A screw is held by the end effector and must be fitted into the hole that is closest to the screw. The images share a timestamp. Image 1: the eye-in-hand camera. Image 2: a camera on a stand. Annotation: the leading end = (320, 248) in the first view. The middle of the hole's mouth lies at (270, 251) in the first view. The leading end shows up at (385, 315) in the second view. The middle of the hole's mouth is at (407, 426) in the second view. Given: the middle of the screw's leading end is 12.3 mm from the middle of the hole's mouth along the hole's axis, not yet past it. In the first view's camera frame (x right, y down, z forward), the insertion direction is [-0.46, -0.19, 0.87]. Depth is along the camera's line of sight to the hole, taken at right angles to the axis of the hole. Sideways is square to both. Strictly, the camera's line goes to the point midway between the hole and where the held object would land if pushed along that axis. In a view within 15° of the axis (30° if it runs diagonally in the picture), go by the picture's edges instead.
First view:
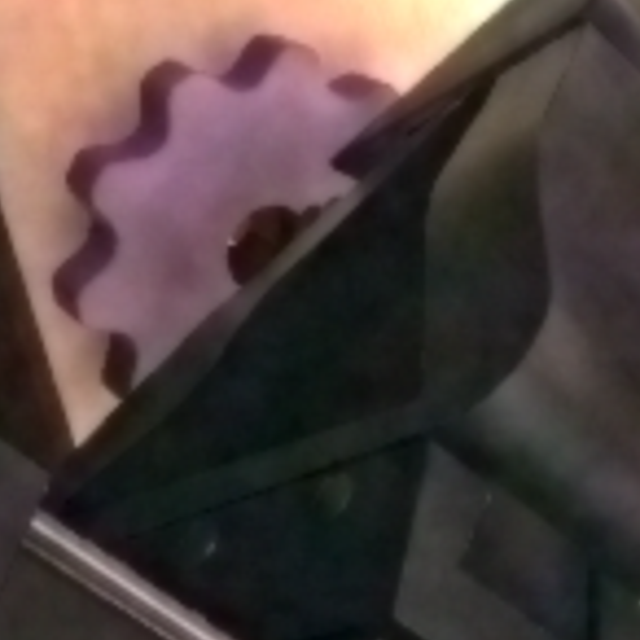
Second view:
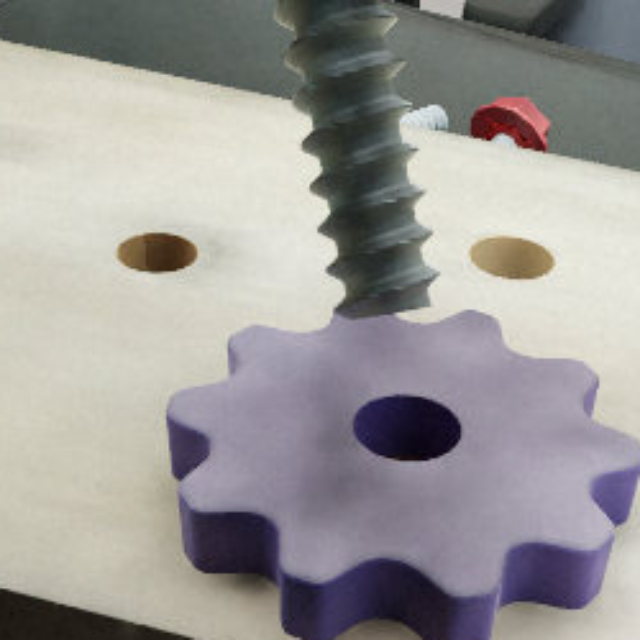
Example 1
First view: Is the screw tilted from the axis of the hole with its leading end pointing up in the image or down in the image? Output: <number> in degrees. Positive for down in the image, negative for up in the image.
32.9
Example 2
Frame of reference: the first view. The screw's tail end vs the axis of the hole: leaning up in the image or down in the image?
up
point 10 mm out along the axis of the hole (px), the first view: (307, 274)
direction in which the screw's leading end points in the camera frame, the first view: [-0.65, 0.31, 0.70]
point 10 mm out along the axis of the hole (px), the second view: (413, 349)
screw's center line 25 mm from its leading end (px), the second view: (337, 55)
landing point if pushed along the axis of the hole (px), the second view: (380, 411)
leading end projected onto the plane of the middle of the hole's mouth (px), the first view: (273, 221)
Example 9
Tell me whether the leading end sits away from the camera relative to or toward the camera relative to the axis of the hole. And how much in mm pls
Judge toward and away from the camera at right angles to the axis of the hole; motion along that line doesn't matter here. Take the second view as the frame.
away, 2.4 mm
